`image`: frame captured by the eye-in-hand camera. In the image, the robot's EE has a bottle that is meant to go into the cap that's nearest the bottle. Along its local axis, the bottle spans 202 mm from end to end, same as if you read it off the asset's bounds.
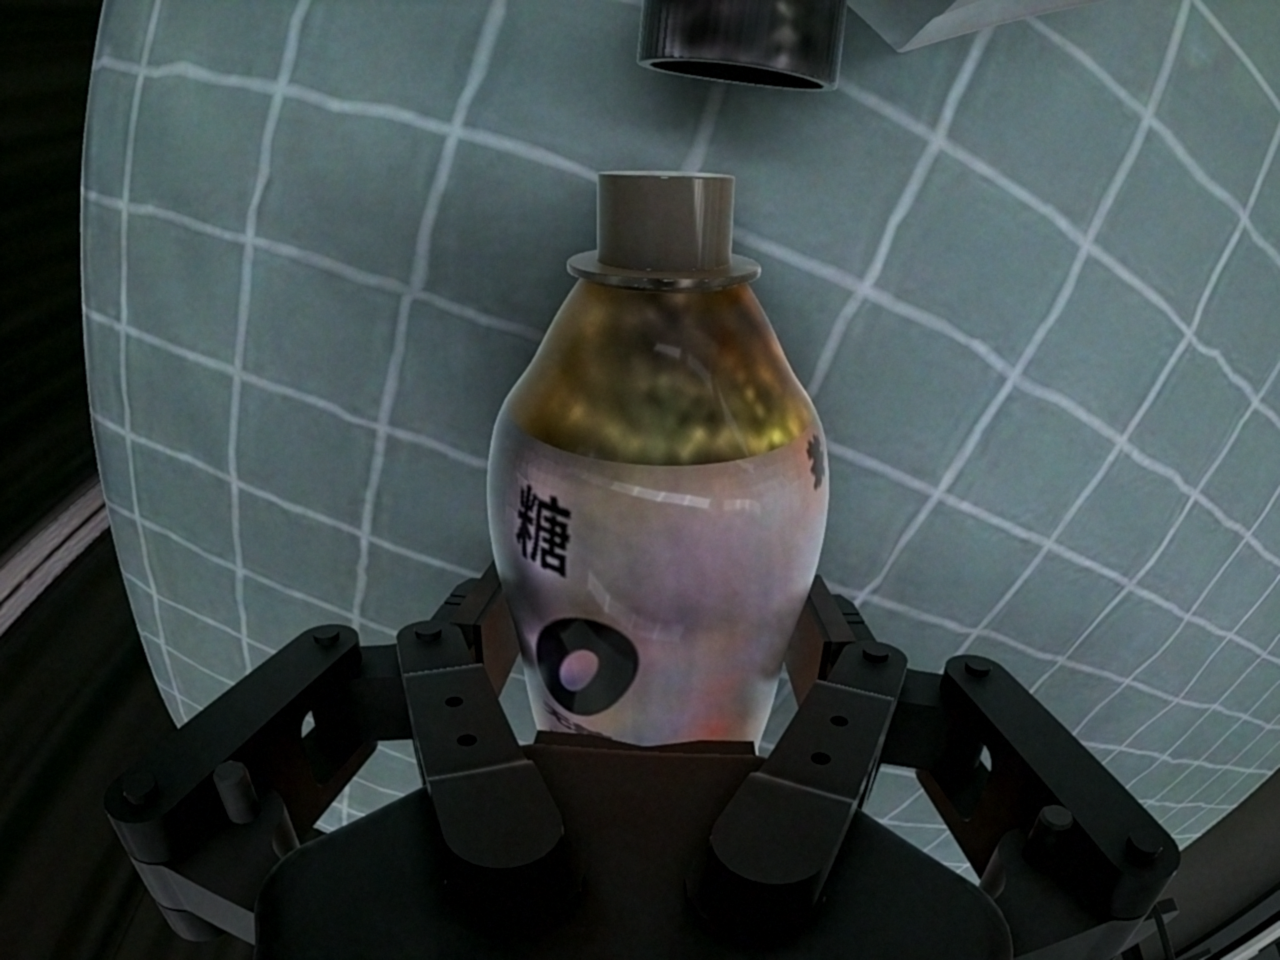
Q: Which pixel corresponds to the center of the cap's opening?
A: [736, 73]
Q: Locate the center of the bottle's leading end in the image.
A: [666, 172]
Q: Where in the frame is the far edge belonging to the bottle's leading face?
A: [669, 170]
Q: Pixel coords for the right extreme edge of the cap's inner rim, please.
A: [823, 87]
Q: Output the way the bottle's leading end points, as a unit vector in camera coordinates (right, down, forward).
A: [0.01, -0.87, -0.50]
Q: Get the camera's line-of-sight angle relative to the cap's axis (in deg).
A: 84 degrees
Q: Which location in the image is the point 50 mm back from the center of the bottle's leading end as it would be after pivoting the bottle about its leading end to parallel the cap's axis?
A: [640, 444]
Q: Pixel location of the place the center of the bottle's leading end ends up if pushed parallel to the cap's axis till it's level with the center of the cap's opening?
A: [676, 66]
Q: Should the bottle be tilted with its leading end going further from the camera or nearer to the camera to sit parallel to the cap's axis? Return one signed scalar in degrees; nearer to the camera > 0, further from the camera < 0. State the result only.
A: 1
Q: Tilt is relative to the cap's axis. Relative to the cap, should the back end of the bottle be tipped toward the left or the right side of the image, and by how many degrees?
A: Toward the left side, 4 degrees
